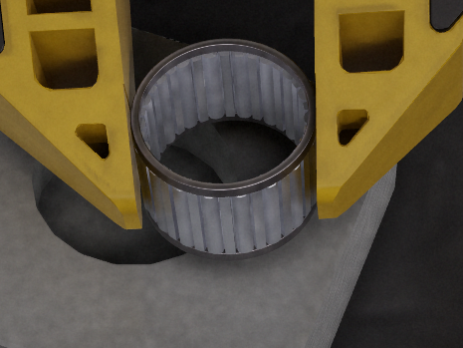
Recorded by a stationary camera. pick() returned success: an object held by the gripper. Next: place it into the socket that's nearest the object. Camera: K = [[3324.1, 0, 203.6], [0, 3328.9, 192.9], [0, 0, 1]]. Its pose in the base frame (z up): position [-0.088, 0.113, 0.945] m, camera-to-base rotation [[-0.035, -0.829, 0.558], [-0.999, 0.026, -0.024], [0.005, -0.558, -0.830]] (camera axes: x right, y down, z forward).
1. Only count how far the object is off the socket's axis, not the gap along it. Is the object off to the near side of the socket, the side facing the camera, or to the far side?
near
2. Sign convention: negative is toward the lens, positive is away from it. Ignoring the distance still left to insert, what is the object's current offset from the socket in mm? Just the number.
-4
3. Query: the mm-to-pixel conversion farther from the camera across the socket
4.7
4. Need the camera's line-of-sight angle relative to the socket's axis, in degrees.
34°
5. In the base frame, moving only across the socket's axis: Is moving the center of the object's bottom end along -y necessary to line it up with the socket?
No
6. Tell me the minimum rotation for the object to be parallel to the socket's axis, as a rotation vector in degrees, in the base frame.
[4, 0, 0]
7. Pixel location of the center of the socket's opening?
x=134, y=179
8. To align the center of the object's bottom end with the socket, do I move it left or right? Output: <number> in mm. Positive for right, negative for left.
-17
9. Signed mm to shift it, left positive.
17 mm
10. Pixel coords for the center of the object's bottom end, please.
x=231, y=186
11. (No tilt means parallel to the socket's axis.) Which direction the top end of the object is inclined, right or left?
It is inclined to the left.
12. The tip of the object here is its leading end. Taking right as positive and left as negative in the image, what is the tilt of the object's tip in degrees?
4°
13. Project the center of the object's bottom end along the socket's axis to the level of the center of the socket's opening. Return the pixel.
x=231, y=196
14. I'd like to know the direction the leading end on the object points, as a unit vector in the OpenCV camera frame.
[0.07, 0.56, 0.83]
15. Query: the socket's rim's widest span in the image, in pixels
202 px
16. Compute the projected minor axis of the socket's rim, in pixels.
168 px
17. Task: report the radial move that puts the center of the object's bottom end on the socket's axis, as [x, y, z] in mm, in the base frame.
[4.2, 17.1, 0.0]
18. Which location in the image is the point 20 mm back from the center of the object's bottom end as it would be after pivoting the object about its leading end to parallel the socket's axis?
x=232, y=121
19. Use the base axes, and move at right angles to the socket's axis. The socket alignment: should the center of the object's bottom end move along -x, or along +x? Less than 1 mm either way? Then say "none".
+x
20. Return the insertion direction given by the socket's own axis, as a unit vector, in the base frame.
[0.00, 0.00, -1.00]
